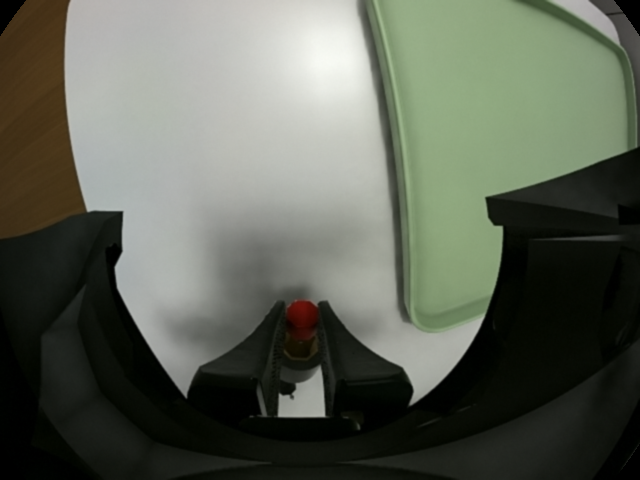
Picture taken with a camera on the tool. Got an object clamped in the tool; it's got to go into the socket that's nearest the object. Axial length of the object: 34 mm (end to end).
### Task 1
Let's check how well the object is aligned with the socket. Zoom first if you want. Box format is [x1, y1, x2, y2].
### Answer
[240, 290, 340, 390]
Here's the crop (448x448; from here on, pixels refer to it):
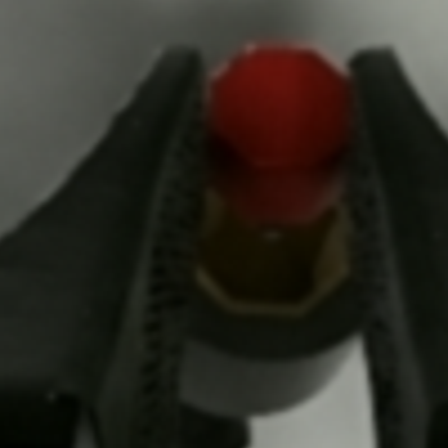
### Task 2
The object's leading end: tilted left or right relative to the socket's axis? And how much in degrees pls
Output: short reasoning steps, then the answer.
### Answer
Leading end at [270, 232]
30 mm back along its center line: [282, 122]
If it were straight, that would be at [308, 126]
The difference has a component of 25.8 px left
At about 8.71 px/mm, that's 25.8 / 8.71 = 3.0 mm
Its rear end leans asin(3.0 / 30) = 6° that way, so its leading end points right
Final answer: 6° right
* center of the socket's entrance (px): [265, 234]
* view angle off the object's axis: 25°
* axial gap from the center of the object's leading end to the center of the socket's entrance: 2.4 mm
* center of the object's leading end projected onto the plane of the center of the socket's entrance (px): [268, 239]
